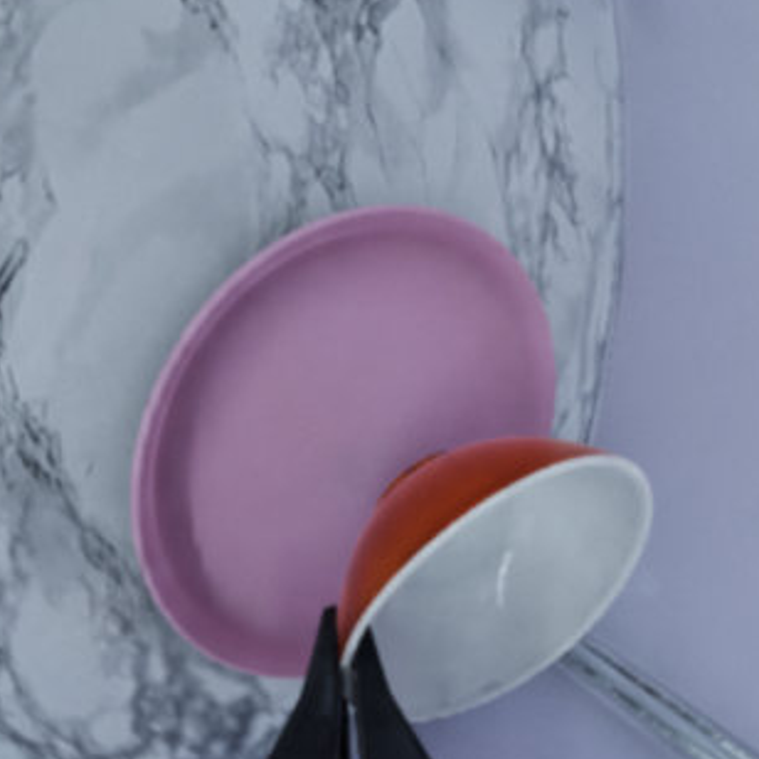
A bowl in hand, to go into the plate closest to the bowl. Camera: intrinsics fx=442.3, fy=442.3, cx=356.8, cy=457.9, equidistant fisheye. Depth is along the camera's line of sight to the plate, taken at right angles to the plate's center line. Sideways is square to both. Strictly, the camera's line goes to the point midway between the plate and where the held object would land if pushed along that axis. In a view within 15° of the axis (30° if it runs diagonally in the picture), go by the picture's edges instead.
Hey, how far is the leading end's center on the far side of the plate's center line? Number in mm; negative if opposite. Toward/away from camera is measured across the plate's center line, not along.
16.3
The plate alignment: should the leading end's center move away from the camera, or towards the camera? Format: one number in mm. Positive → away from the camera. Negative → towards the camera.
-16.3
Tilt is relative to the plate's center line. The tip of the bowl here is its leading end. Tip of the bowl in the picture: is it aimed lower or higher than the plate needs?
higher
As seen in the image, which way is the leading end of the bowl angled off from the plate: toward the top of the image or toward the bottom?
top
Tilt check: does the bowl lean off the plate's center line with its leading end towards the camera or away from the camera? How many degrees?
away, 8 deg
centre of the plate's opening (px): (408, 484)
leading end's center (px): (439, 515)
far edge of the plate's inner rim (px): (501, 547)
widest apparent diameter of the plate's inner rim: 498 px
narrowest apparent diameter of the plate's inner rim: 368 px
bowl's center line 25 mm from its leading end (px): (471, 556)
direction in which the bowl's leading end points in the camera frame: [-0.33, -0.50, 0.80]
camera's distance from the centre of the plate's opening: 16.8 cm
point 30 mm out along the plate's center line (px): (464, 521)
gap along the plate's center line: 8.7 mm
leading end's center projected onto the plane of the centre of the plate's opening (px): (425, 505)
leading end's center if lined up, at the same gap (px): (423, 494)
